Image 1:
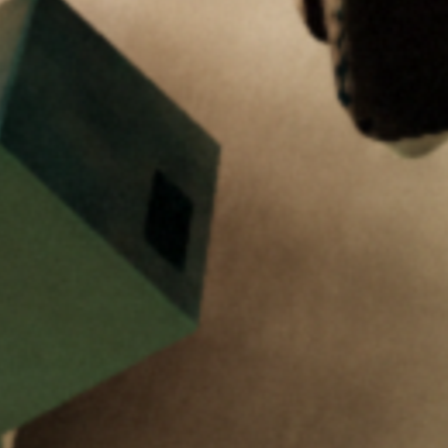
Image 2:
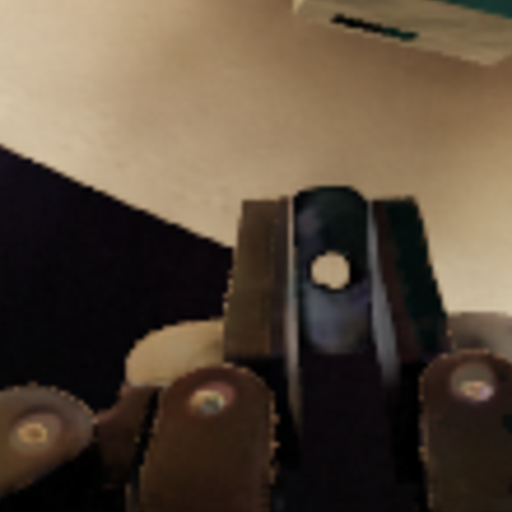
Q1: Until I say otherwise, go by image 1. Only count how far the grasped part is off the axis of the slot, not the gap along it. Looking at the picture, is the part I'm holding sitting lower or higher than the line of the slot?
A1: lower

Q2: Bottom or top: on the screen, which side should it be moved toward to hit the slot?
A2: top

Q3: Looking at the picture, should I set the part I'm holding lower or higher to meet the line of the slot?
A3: higher

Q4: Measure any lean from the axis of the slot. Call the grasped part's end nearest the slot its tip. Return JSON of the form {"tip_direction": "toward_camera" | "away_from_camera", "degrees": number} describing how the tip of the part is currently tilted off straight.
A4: {"tip_direction": "toward_camera", "degrees": 12}

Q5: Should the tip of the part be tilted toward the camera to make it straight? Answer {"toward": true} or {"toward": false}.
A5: {"toward": false}

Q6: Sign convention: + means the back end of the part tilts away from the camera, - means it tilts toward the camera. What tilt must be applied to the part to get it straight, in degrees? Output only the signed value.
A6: -12

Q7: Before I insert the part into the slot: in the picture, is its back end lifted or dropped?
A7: Lifted
